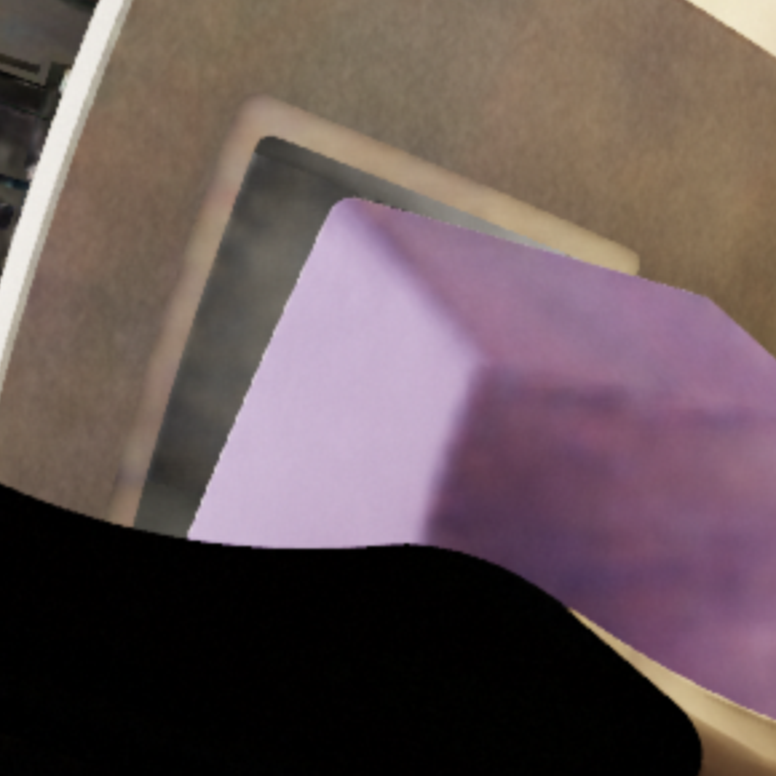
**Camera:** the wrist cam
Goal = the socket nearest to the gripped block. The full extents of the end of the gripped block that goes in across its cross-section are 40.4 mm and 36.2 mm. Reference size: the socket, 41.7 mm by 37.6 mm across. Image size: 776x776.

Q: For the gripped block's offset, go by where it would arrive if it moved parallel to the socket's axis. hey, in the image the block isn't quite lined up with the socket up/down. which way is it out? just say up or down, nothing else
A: up
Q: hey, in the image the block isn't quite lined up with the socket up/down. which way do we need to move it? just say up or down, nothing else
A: down
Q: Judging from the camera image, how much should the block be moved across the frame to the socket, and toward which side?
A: 1.1 mm toward the right
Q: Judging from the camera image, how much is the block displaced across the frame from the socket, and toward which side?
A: 1.1 mm toward the left
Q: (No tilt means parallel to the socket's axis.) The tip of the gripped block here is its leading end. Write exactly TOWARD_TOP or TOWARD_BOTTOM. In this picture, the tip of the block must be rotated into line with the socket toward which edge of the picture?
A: TOWARD_BOTTOM
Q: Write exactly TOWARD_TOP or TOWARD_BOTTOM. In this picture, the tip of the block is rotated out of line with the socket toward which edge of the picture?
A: TOWARD_TOP
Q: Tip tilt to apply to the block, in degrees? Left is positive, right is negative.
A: -4°
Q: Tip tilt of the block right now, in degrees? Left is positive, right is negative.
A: +4°
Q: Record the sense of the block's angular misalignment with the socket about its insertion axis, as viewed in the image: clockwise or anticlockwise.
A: anticlockwise
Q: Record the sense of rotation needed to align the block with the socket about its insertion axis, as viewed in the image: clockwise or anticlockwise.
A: clockwise
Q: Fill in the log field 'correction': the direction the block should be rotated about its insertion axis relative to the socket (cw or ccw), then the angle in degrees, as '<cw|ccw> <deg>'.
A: cw 4
